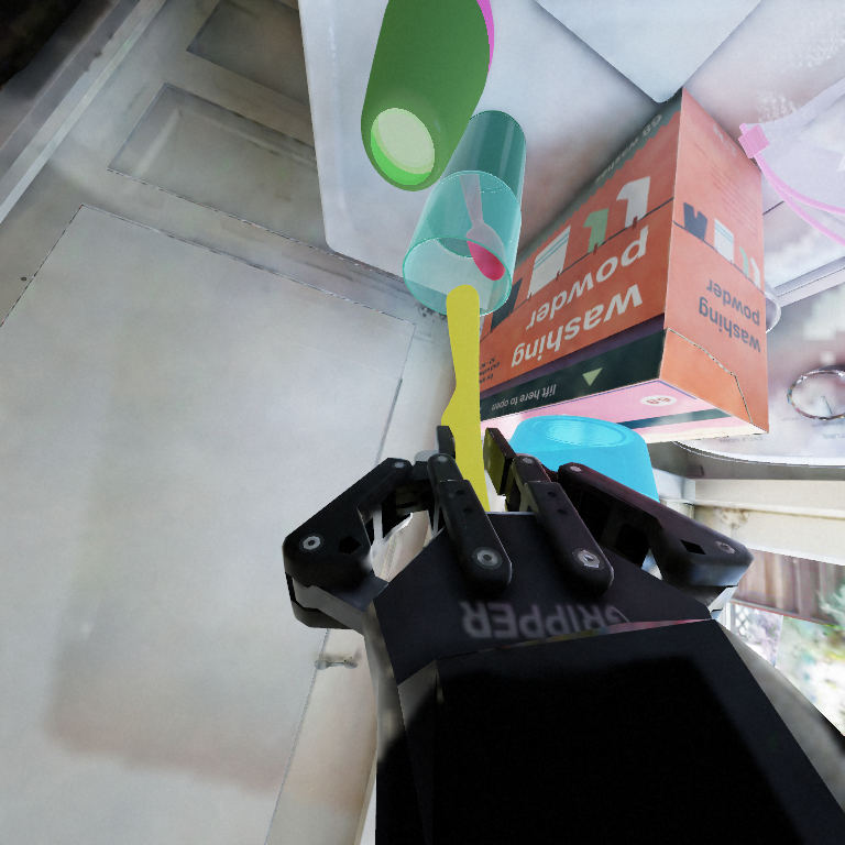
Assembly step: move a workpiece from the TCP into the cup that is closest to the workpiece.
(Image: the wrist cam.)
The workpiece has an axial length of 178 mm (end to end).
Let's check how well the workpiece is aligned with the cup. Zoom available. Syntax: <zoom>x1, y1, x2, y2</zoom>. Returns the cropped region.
<zoom>350, 180, 560, 390</zoom>
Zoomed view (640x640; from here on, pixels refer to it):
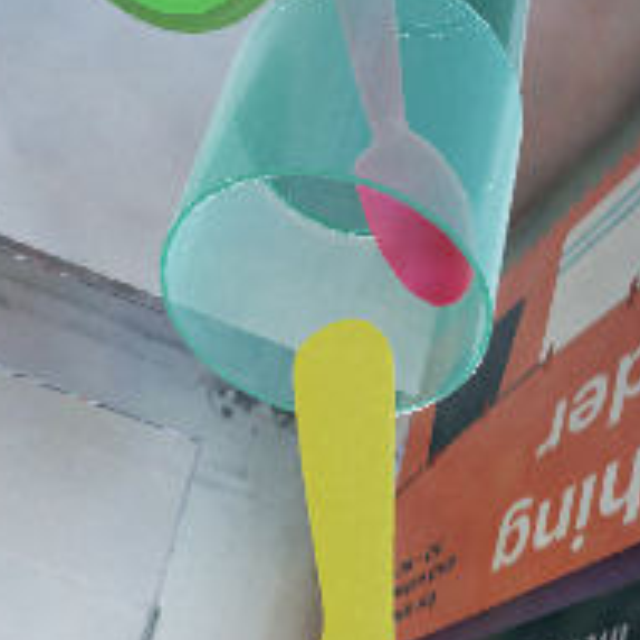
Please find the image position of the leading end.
(347, 321)
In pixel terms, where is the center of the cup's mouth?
(320, 314)
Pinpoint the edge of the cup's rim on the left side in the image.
(165, 274)
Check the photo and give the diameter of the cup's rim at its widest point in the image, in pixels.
325
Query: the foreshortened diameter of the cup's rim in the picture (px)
234
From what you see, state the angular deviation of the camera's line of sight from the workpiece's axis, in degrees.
41
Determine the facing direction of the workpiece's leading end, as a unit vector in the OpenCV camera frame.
[0.04, -0.91, 0.41]
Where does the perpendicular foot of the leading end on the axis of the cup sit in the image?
(319, 321)
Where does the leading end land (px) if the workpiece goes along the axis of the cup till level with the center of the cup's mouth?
(349, 314)
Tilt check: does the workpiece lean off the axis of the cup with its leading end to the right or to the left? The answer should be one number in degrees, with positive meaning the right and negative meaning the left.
-11
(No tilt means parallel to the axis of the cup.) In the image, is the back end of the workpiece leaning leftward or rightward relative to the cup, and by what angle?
Rightward, 11°
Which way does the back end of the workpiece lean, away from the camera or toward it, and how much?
Toward the camera, 11 degrees.
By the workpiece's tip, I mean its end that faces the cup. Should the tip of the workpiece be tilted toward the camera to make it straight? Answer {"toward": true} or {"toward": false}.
{"toward": true}
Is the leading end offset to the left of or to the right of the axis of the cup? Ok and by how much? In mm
7.2 mm right
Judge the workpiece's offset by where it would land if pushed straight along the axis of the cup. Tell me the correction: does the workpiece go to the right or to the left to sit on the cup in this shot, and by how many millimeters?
To the left, 7.2 millimeters
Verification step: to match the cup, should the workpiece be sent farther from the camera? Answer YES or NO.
YES
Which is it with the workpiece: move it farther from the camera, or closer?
Move it farther from the camera, 2.6 mm.
